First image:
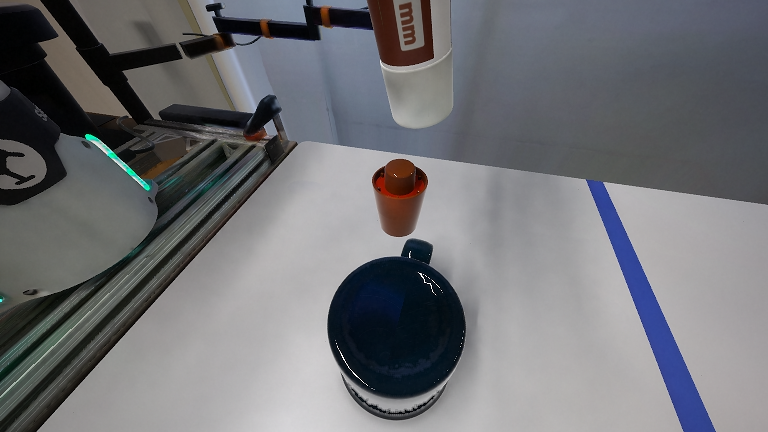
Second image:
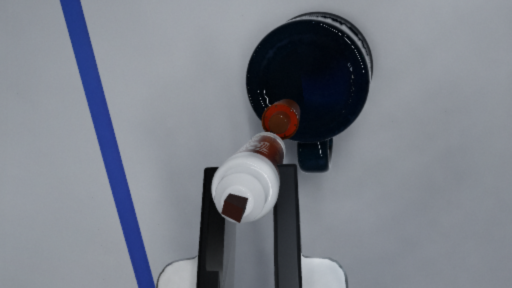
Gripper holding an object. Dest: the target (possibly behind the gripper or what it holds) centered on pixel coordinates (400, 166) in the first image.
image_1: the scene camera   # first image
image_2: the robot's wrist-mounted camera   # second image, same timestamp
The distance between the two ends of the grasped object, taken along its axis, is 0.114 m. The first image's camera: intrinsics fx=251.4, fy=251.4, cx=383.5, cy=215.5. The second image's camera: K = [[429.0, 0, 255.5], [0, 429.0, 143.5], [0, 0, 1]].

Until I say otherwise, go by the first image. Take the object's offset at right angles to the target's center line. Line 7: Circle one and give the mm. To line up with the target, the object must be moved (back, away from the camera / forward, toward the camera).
Forward, toward the camera, 7.5 mm
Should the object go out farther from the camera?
No
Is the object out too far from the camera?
Yes
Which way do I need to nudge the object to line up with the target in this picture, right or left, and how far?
Left, 5.6 mm
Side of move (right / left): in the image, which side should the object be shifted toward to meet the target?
Left
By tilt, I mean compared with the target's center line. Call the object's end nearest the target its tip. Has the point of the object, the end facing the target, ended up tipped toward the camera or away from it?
Away from it
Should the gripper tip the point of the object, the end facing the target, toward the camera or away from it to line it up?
Toward the camera
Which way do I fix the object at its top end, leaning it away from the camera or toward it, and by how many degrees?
Away from the camera, 9°
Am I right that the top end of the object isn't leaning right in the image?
Yes
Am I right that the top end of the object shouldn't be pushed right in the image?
No
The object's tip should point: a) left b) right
a
